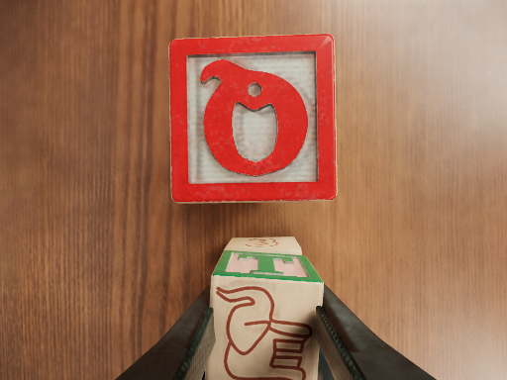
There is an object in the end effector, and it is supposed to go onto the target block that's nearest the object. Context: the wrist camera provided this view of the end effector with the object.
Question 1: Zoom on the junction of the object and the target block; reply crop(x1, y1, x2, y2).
crop(200, 210, 340, 350)
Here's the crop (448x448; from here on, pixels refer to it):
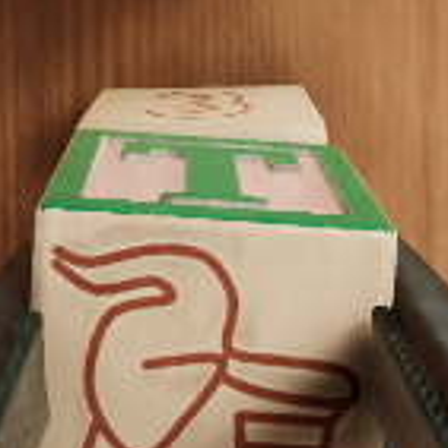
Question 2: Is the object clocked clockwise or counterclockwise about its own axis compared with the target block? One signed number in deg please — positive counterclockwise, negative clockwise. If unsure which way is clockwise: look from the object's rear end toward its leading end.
-5
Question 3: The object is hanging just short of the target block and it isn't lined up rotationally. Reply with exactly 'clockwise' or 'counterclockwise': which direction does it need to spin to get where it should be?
counterclockwise
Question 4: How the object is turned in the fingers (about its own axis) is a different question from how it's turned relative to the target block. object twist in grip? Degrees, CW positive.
+6°
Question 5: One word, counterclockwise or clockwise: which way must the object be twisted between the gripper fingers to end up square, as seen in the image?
counterclockwise
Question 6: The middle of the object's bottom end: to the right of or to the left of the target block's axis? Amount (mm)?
0 mm
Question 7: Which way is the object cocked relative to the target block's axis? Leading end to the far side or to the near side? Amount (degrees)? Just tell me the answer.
near side, 1°
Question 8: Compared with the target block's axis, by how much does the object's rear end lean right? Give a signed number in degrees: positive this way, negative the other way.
+1
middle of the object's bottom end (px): (199, 267)
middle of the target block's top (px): (202, 251)
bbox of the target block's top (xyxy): [71, 123, 335, 378]
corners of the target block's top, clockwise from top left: (71, 128), (329, 123), (335, 376), (77, 378)
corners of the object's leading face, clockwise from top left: (76, 126), (341, 144), (322, 409), (58, 390)
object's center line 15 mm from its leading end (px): (201, 324)
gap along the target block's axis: 6 mm
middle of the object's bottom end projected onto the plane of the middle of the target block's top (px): (199, 250)
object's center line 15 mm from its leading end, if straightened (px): (198, 321)
